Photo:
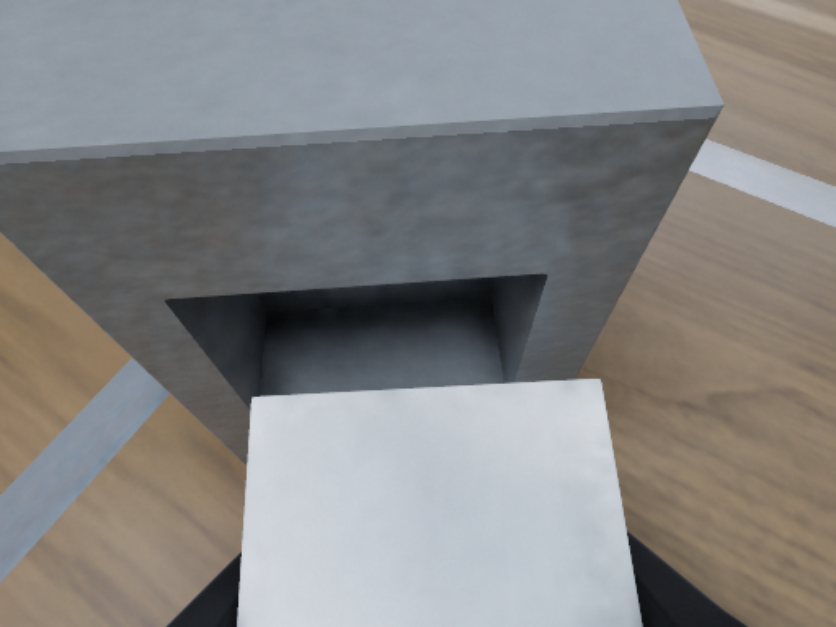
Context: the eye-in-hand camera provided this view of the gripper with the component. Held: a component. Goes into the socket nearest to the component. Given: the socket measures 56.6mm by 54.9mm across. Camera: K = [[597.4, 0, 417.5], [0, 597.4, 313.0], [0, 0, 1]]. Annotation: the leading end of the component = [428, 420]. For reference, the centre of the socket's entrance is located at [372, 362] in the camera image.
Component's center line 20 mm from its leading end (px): [434, 532]
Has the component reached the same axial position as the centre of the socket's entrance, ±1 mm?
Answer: No
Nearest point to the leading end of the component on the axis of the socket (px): [374, 411]
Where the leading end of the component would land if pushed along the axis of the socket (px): [424, 374]
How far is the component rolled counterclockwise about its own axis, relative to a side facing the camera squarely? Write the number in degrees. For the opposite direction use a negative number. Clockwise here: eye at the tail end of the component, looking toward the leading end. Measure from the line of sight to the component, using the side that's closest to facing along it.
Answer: 0
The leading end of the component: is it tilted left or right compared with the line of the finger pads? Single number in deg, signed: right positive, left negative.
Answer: 0
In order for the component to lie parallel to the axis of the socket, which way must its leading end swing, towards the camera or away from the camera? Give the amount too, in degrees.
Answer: 6° away
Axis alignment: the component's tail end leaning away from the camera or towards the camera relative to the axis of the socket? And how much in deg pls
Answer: 6° away
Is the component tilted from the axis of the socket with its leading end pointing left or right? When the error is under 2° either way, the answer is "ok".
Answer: ok
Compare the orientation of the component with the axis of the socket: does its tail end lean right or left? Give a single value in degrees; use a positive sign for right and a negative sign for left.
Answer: -1
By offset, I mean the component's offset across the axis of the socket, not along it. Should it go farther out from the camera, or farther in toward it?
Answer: Farther in toward the camera, 7 mm.
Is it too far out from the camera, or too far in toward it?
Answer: Too far out from the camera, 7 mm.
